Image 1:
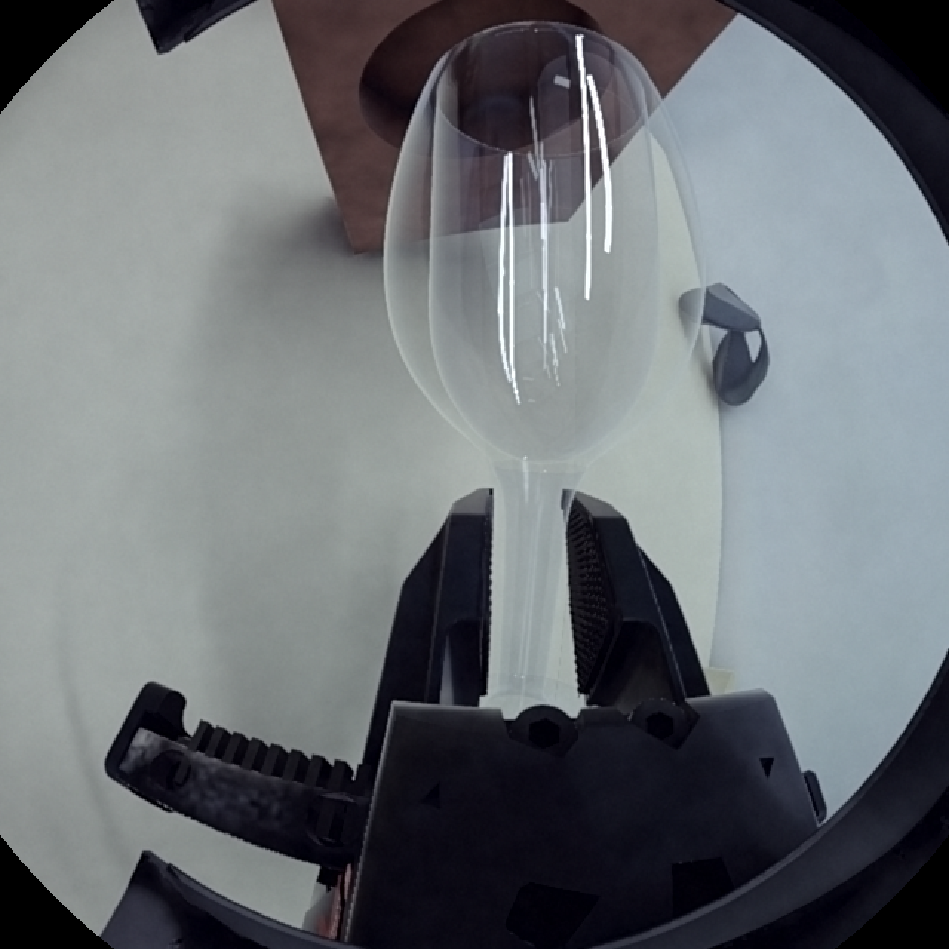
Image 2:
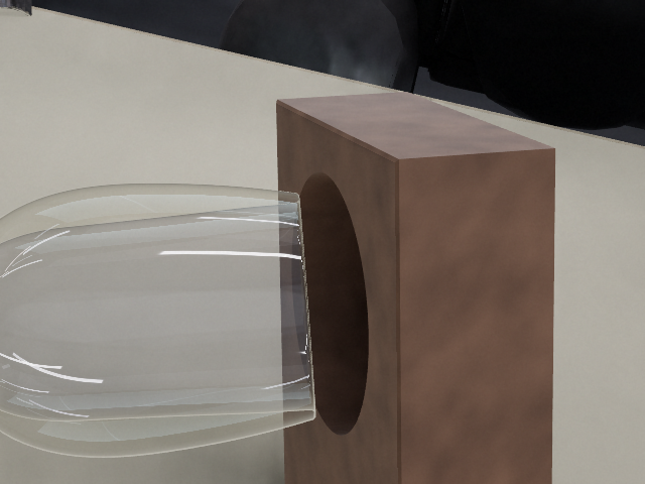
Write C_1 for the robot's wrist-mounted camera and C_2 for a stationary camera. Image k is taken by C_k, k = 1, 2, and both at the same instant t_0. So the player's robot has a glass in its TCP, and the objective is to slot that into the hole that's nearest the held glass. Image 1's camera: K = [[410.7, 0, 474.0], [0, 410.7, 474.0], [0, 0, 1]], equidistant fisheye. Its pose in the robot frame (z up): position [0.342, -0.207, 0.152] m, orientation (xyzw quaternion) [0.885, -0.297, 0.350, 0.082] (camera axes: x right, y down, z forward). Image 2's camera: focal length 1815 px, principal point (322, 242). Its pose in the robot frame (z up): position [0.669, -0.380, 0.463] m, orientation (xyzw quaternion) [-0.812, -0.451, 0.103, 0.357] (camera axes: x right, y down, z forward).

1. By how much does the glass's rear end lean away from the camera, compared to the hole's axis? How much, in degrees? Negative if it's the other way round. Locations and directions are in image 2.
+15

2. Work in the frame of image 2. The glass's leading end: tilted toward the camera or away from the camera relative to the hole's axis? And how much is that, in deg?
Toward, 15°

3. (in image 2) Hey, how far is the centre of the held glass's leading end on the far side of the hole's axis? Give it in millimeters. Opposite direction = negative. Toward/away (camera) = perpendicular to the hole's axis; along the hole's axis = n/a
-11.4

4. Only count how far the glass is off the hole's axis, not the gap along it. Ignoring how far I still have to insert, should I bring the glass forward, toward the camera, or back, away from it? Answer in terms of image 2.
I should bring it back.

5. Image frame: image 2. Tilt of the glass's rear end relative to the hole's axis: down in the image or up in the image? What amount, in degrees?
Up, 1°
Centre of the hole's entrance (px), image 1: (490, 87)
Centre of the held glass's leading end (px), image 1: (541, 100)
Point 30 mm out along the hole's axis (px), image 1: (521, 165)
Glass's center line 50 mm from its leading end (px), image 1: (544, 260)
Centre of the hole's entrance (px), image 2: (327, 303)
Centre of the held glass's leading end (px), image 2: (308, 305)
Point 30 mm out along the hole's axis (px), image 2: (216, 313)
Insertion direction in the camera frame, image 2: [0.96, -0.08, 0.28]
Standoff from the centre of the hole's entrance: 8.5 mm
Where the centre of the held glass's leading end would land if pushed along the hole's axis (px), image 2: (339, 302)
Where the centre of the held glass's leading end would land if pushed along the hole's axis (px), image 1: (531, 80)
